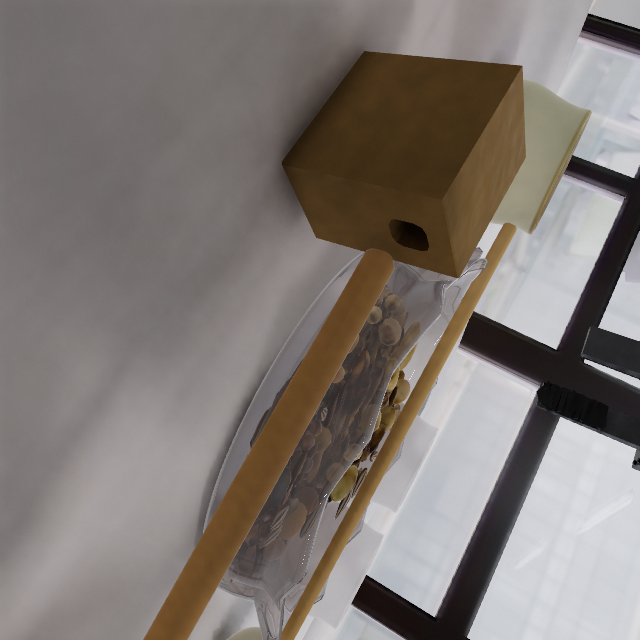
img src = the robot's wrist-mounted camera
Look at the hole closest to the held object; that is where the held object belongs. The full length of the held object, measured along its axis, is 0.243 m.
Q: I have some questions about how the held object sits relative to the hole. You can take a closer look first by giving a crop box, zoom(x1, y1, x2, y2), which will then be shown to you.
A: zoom(270, 150, 510, 390)
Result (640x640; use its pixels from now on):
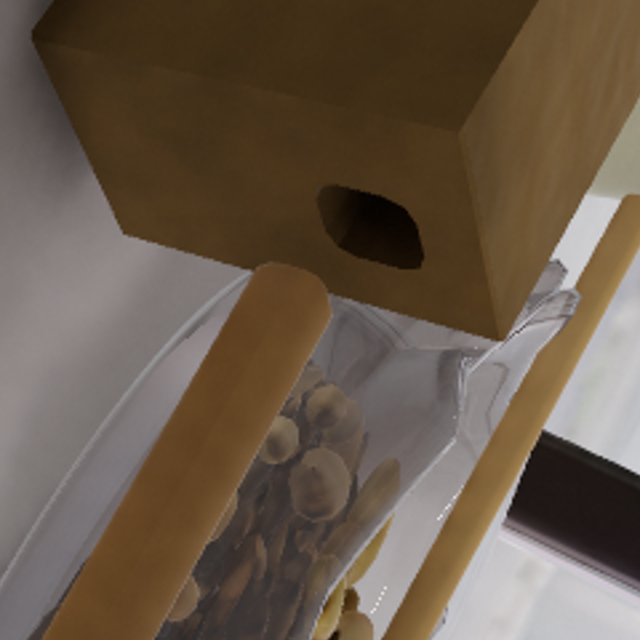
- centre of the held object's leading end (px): [299, 284]
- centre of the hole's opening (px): [369, 227]
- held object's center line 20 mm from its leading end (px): [192, 473]
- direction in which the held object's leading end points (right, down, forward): [0.48, -0.82, 0.31]
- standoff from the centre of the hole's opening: 9.6 mm
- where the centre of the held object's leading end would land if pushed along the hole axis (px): [349, 203]
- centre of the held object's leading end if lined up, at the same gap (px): [320, 309]
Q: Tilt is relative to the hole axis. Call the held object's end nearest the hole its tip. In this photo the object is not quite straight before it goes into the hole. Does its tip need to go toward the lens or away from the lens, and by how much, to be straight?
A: Away from the lens, 2°
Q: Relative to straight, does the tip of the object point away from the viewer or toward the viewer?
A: toward
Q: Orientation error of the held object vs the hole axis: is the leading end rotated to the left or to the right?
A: left
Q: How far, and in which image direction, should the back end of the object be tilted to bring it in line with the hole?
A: 2° to the left
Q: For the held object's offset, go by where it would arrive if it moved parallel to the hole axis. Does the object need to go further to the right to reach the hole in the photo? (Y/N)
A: Y
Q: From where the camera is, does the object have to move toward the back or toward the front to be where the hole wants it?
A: back
